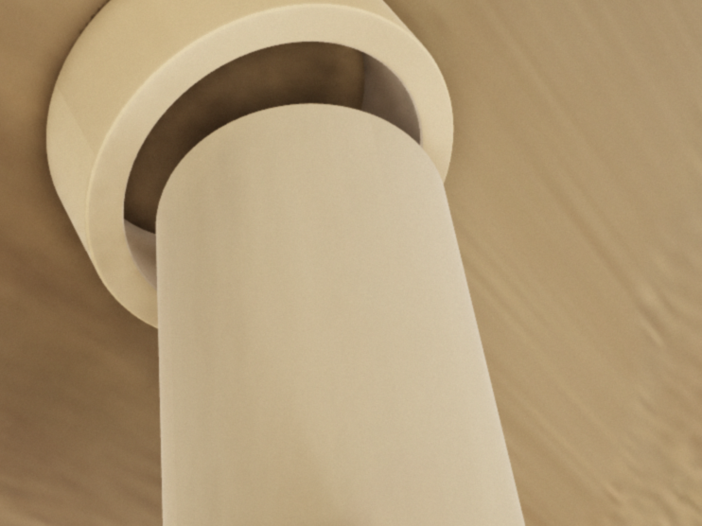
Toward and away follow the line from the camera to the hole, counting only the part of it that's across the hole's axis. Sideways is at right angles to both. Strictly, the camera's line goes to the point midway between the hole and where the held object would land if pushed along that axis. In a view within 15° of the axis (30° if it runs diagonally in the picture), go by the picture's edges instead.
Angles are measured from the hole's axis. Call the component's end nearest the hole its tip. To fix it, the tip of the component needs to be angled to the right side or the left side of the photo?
It needs to be angled to the left side.
